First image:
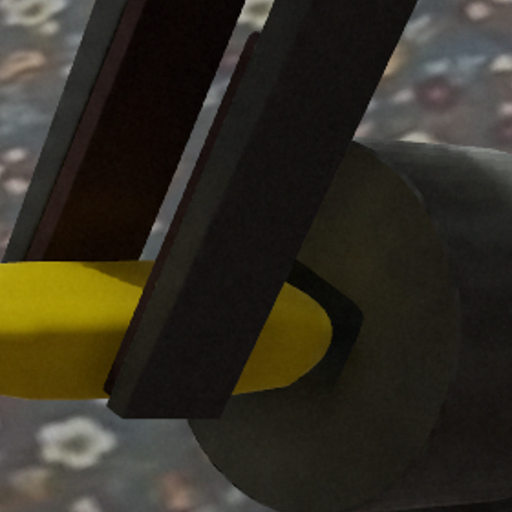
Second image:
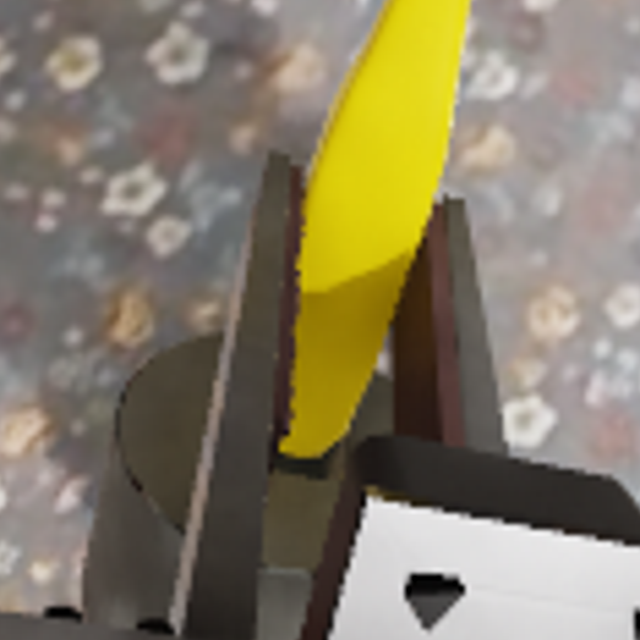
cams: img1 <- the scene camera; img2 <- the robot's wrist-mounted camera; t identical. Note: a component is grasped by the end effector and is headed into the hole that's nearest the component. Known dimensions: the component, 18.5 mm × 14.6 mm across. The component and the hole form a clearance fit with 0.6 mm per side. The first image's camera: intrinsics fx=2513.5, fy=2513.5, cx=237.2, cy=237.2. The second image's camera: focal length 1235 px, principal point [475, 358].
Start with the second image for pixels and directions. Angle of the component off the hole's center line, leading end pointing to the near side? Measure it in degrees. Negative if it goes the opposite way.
0.4
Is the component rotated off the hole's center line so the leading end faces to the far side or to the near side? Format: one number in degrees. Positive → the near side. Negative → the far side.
0.4
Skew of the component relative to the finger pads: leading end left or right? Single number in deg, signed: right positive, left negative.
0.3
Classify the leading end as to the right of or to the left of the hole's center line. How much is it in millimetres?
0 mm
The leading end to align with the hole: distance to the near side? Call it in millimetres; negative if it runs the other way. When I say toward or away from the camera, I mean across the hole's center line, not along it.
0
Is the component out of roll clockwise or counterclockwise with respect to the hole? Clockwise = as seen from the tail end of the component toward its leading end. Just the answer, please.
clockwise
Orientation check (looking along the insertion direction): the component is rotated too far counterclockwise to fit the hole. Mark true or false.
False
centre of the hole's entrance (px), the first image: [304, 325]
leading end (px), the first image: [299, 326]
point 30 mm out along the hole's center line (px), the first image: [170, 325]
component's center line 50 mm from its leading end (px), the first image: [64, 330]
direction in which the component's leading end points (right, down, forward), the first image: [0.66, 0.02, 0.75]
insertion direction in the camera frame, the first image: [0.66, 0.02, 0.75]
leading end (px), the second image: [289, 434]
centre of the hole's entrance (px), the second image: [289, 440]
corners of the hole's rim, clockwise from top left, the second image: [237, 397], [346, 421], [342, 484], [227, 460]
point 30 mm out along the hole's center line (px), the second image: [334, 306]
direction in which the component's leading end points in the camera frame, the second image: [-0.32, 0.75, 0.58]
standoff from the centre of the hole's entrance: 1 mm
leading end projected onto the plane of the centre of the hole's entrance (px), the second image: [288, 439]
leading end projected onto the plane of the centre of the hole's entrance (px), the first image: [305, 326]
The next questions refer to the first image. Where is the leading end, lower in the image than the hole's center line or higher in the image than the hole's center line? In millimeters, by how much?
0 mm
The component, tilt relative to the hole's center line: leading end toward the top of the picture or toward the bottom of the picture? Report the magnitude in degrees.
up, 0.5°
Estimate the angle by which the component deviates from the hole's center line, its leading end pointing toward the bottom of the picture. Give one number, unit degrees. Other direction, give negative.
-0.5
